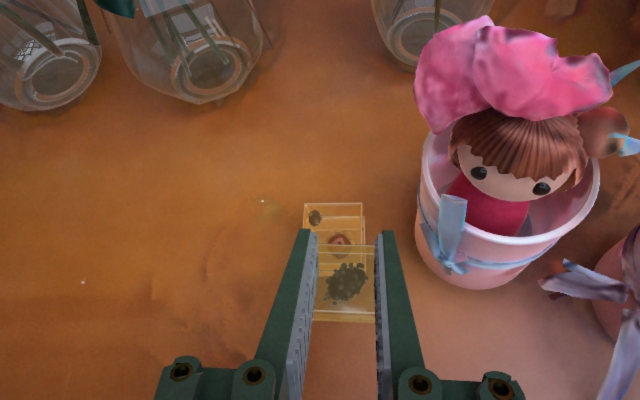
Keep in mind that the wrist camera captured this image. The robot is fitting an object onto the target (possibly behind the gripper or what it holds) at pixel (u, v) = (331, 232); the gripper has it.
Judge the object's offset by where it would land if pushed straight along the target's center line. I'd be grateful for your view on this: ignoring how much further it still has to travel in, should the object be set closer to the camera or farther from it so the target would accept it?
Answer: farther
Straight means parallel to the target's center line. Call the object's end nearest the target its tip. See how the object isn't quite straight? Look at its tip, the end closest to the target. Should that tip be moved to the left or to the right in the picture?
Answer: Right
